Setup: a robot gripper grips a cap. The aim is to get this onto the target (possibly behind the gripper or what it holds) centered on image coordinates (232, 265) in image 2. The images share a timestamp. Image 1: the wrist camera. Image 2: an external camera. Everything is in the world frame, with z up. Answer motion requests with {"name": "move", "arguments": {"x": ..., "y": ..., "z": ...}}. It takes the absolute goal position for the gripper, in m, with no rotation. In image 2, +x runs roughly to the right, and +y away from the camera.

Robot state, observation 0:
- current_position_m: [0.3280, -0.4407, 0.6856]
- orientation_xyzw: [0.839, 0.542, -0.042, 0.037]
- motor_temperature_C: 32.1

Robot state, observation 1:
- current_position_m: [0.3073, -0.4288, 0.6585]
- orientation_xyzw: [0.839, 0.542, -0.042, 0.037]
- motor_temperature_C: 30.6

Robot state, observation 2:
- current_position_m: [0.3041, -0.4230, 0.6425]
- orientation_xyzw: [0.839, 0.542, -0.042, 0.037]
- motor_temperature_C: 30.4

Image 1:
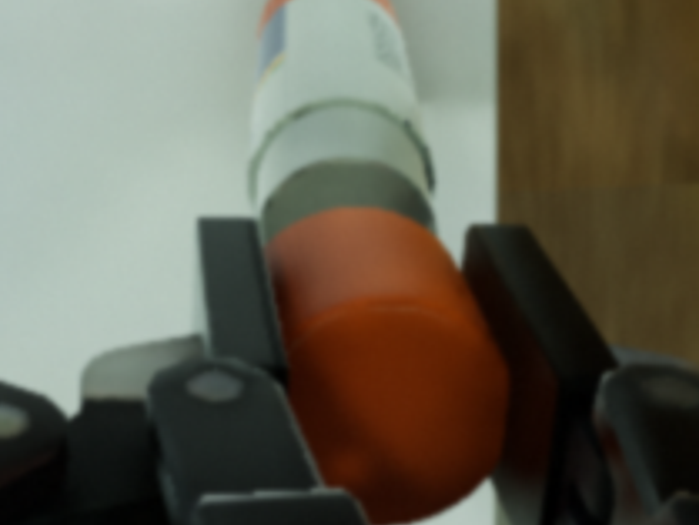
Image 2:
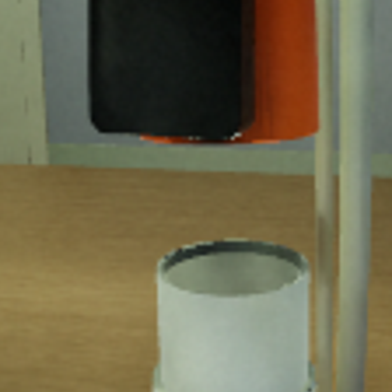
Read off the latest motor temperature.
30.4 C
